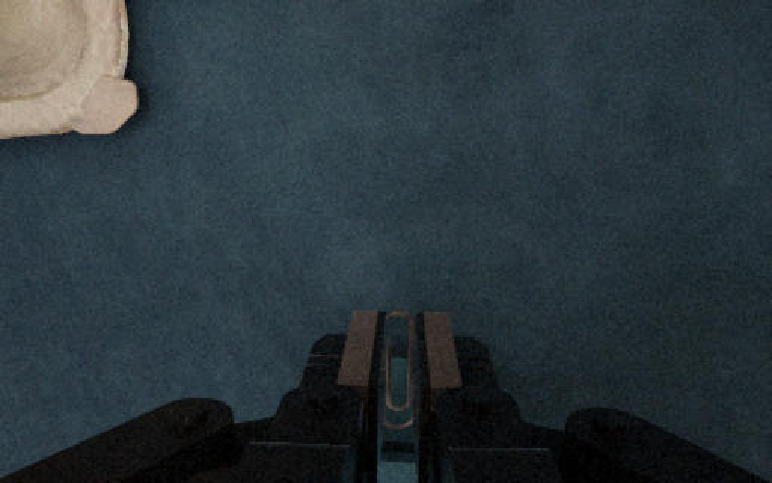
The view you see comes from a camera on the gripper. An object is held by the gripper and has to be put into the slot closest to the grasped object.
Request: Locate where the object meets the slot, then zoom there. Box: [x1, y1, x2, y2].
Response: [290, 290, 470, 470]
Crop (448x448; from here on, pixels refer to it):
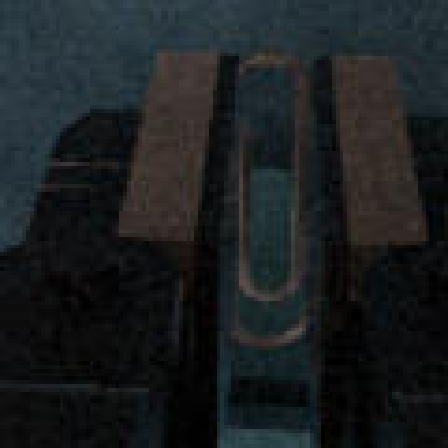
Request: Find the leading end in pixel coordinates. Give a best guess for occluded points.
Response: [270, 346]
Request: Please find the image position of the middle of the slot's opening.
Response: [272, 392]
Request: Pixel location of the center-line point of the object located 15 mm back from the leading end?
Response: [272, 194]
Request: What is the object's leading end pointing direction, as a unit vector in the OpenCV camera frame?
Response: [0.00, 0.93, 0.36]
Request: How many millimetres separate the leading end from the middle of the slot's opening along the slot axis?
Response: 4.5 mm
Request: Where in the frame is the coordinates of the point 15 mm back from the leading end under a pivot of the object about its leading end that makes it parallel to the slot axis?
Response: [256, 192]
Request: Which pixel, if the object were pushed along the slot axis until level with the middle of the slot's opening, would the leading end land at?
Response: [274, 391]
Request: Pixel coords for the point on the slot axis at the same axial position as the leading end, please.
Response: [268, 347]
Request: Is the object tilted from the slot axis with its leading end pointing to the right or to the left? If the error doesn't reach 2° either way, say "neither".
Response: Left
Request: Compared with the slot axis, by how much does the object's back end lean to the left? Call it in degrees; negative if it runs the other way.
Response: -5
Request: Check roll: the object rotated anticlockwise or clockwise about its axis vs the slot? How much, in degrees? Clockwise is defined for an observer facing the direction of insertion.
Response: 23° anticlockwise
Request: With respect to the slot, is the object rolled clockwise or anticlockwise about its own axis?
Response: Anticlockwise
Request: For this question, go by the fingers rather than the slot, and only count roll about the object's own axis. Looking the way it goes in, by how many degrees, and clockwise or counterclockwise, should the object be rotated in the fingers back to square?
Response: It should be rotated 13° clockwise back to square.
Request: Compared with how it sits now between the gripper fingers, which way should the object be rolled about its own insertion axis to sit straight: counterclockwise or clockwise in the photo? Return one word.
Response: clockwise
